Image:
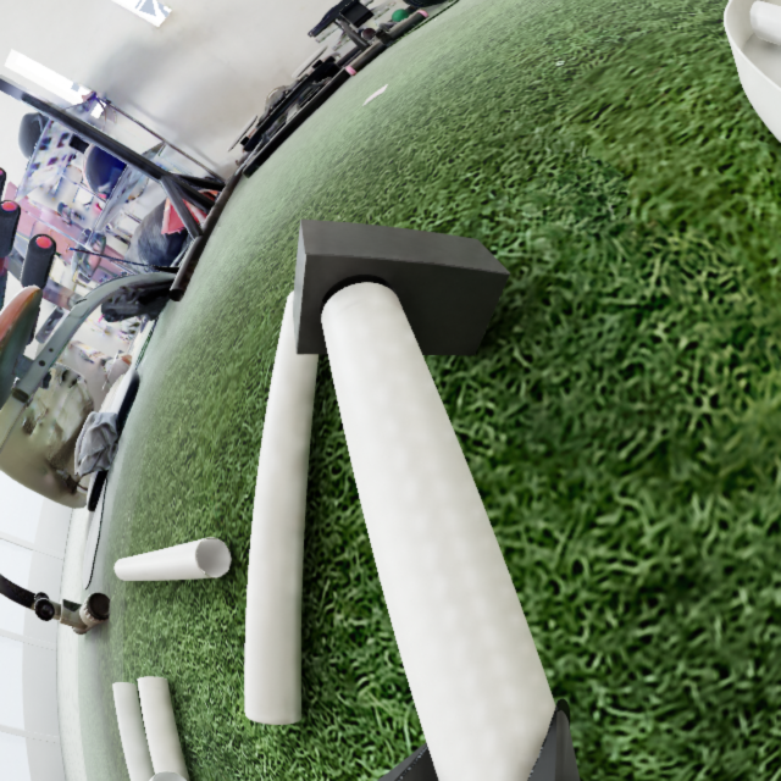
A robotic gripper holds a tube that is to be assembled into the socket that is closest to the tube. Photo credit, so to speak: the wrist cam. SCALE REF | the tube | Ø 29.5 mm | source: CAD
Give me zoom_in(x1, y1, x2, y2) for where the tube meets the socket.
zoom_in(150, 150, 520, 520)
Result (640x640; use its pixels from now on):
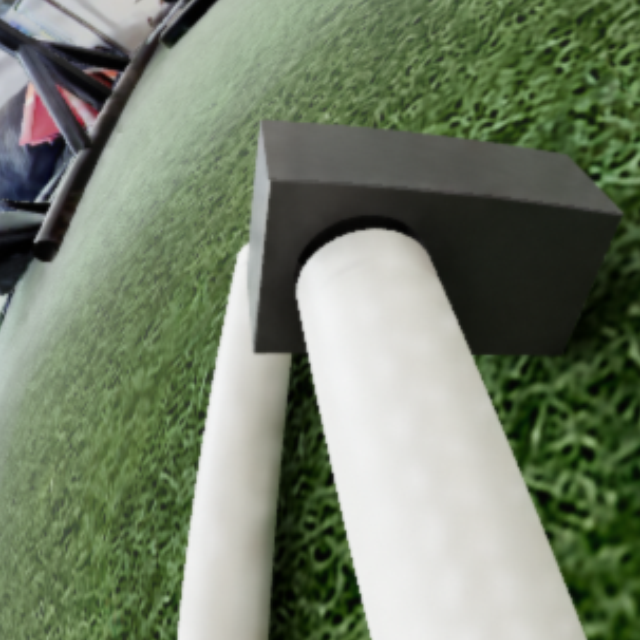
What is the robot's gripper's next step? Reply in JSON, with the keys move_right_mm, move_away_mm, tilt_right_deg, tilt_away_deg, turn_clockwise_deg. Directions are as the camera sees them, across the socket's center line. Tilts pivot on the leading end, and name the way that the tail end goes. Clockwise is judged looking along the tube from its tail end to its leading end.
{"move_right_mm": 0.1, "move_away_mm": 0.5, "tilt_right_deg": 0, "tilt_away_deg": -5, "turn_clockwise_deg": 0}
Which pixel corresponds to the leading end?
(365, 284)
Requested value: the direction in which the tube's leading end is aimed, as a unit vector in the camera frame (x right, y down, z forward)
[-0.25, -0.77, 0.59]
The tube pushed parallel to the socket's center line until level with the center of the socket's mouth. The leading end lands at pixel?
(362, 274)
